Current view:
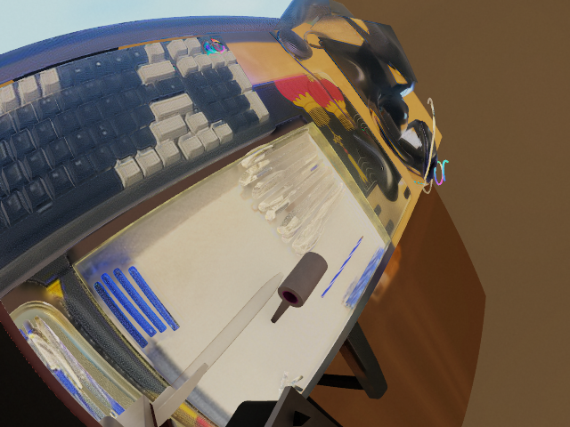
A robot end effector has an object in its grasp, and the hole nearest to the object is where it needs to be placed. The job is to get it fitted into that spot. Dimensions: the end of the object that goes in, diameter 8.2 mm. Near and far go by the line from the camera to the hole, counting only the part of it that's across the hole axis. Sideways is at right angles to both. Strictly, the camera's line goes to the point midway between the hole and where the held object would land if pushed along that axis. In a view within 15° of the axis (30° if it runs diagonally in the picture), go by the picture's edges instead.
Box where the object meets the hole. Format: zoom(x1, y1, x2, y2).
zoom(250, 230, 350, 330)
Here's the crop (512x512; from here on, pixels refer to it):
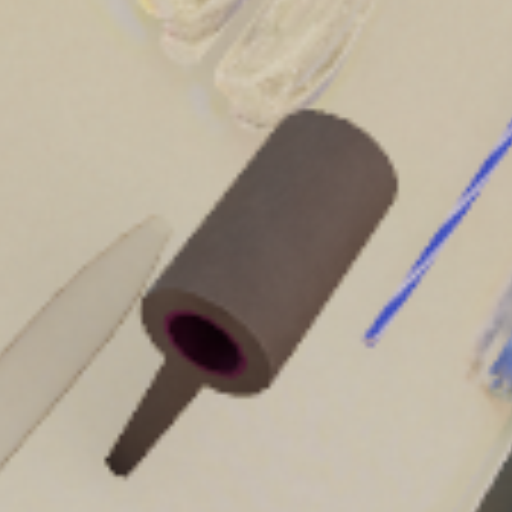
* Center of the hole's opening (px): (204, 344)
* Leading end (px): (160, 225)
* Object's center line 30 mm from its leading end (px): (27, 379)
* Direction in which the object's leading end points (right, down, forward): [0.51, -0.47, 0.72]
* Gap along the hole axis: 2 mm
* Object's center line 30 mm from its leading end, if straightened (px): (26, 388)
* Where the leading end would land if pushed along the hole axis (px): (168, 215)
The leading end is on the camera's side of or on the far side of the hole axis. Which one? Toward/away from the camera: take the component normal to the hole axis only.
Camera's side
